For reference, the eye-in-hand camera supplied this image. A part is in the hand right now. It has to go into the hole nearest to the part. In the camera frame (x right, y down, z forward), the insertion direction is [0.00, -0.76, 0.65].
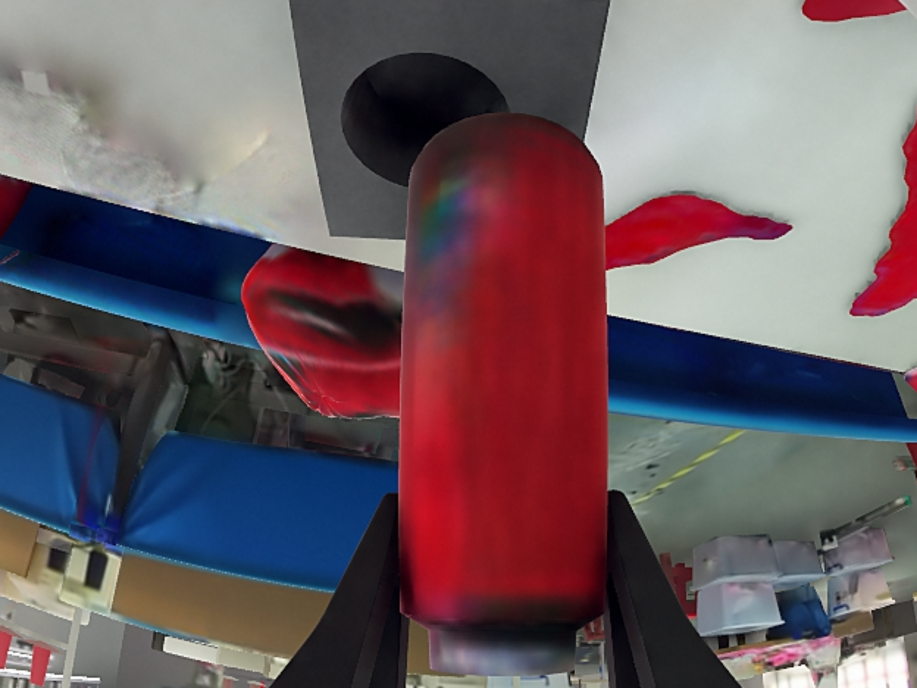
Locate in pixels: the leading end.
(506, 177)
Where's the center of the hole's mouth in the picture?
(425, 127)
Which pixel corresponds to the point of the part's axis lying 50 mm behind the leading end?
(504, 365)
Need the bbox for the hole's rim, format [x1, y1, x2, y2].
[341, 52, 512, 190]
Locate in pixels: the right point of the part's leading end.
(595, 185)
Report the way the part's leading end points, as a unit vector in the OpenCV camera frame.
[0.00, -0.83, 0.55]
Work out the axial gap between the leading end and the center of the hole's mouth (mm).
24.2 mm
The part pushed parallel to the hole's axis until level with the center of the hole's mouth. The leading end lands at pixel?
(507, 119)
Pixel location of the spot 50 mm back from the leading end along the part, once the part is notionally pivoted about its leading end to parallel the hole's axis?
(503, 350)
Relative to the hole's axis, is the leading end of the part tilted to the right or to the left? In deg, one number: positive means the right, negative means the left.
-1
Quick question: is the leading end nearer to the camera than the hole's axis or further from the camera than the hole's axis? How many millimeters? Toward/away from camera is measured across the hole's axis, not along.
Nearer, 5.5 mm
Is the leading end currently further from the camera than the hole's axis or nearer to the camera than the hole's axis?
Nearer
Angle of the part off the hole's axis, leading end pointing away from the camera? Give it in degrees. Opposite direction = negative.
-7
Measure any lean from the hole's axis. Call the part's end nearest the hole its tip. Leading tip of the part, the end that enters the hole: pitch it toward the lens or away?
Away
